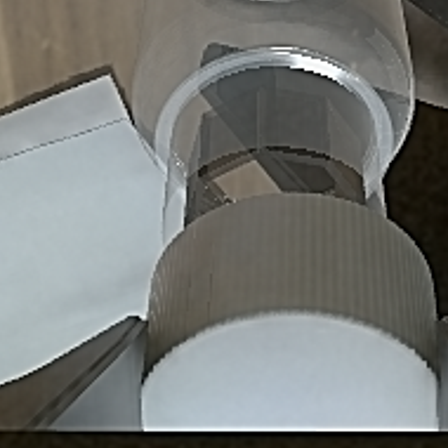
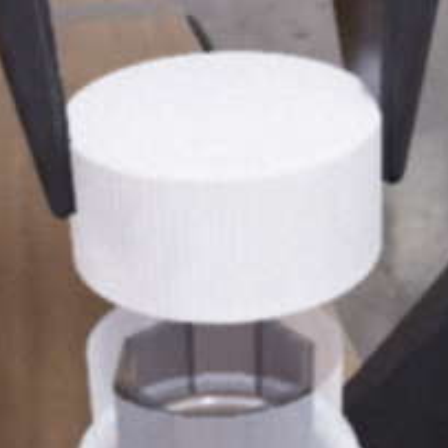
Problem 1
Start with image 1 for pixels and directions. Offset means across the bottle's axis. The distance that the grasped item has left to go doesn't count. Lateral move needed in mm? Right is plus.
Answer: -2 mm

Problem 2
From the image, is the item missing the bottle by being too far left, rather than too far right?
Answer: No

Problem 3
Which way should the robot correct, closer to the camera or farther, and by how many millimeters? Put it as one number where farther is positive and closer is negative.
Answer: +2 mm
